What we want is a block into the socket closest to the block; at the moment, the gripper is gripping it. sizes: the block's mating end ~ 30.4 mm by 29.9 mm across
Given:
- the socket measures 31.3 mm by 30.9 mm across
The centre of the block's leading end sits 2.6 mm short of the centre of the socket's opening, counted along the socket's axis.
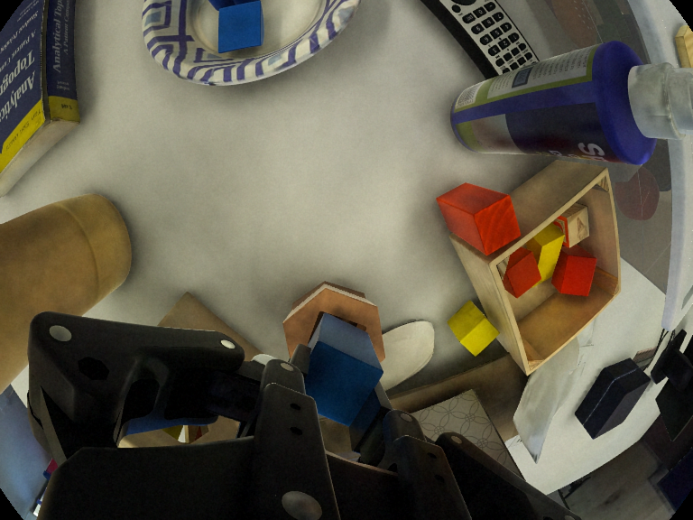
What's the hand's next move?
Tilt the block's back end 3 degrees right, pivoting on its leading end. Twist it 7 degrees counterclockwise, as seen from its back end. Then push it straight in.

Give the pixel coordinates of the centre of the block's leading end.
(335, 343)

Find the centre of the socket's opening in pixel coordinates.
(335, 342)

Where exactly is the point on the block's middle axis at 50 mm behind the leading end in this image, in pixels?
(335, 376)

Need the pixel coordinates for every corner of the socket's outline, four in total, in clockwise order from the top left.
(320, 309), (367, 326), (349, 372), (302, 356)

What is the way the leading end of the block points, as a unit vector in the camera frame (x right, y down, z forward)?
[-0.03, 0.00, 1.00]

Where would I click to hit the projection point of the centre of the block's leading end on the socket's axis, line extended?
(335, 343)

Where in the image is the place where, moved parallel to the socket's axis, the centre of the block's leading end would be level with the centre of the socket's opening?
(335, 342)

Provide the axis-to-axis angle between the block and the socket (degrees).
4 degrees
